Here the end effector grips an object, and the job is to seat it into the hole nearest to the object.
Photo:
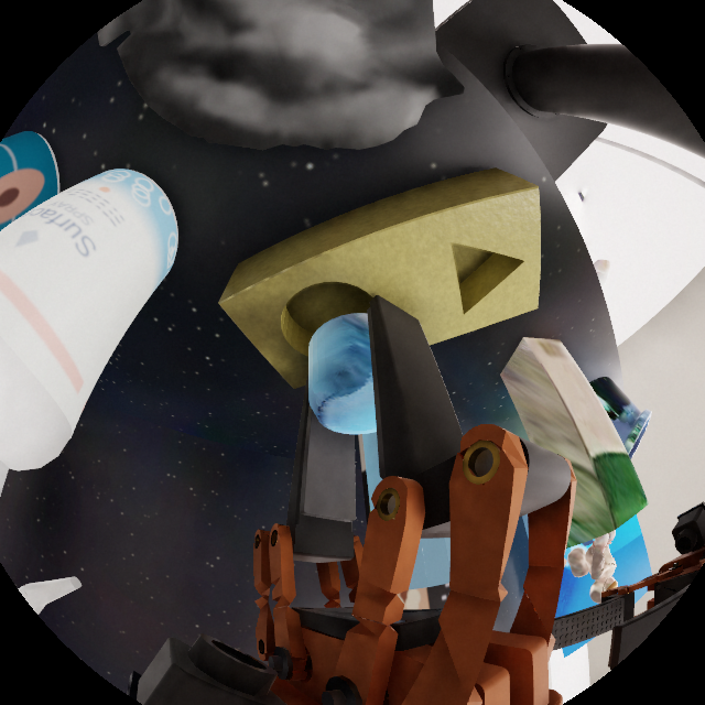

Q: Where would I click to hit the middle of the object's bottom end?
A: (355,349)
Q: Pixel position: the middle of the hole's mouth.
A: (331,325)
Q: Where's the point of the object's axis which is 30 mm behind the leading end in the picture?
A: (364,412)
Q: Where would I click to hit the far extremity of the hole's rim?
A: (335,360)
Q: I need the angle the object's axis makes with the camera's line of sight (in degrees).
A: 46°
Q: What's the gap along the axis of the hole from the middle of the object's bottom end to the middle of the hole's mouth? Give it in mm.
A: 4 mm
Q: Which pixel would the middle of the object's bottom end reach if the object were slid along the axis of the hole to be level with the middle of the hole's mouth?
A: (354,343)
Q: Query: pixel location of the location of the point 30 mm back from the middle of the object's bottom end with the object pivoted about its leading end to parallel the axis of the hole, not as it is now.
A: (362,411)
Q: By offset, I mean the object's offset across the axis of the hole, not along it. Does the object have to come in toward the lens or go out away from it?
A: in
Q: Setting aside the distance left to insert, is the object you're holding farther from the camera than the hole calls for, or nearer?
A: Farther
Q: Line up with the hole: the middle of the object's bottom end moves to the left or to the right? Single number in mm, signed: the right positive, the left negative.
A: -9
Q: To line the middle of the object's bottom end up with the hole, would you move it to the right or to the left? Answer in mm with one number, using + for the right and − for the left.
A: -9
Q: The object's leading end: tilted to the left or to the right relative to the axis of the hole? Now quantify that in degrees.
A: left, 1°
